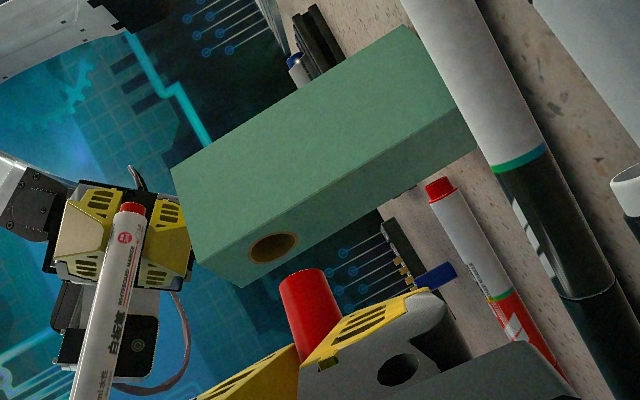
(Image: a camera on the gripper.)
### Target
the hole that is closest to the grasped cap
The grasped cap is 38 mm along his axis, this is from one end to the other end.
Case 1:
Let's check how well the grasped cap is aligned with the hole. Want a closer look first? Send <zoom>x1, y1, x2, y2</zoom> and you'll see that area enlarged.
<zoom>200, 160, 410, 370</zoom>
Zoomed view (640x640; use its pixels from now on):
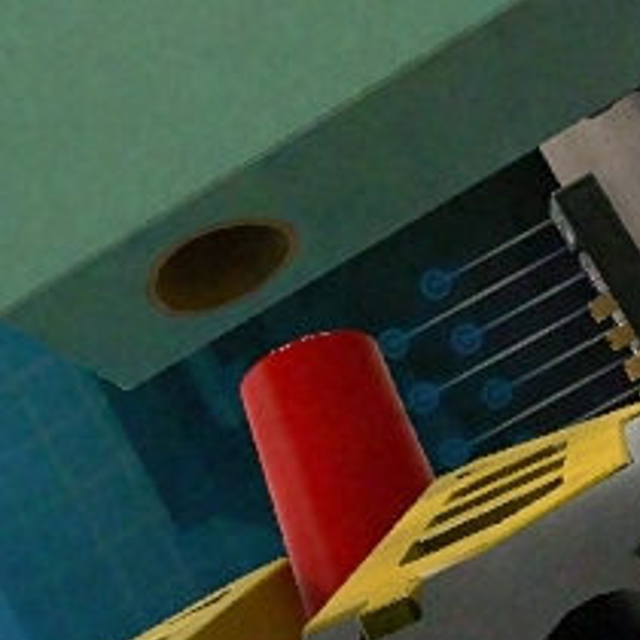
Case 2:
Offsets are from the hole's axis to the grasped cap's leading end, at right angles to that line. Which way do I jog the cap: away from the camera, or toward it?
away
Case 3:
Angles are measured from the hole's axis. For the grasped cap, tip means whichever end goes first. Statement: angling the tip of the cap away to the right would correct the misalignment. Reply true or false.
false
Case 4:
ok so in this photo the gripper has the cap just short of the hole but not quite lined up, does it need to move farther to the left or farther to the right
farther to the left
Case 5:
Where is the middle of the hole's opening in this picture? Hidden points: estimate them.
[221, 268]
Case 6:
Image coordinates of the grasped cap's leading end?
[309, 369]
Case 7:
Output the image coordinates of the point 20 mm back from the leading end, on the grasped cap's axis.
[372, 545]
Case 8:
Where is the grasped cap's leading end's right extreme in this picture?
[377, 343]
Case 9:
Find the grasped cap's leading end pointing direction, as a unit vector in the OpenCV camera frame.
[-0.33, -0.75, 0.57]
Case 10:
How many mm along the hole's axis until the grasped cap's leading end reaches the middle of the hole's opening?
21.3 mm
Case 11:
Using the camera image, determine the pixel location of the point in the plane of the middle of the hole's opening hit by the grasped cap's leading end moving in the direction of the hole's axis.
[241, 216]
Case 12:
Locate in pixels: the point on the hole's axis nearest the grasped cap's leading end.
[285, 418]
